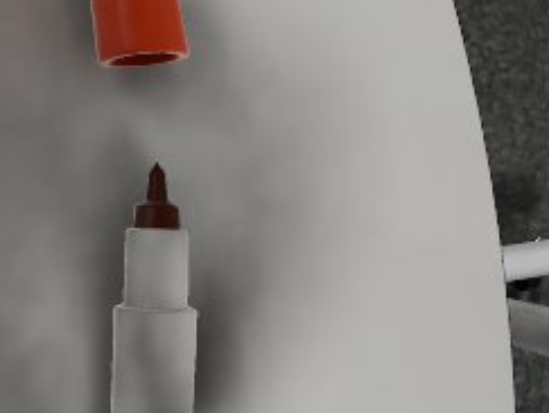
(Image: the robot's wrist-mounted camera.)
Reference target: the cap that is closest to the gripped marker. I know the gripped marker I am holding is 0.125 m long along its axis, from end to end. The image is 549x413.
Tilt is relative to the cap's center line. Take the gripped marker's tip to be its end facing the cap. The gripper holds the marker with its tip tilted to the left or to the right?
The tip is tilted to the right.
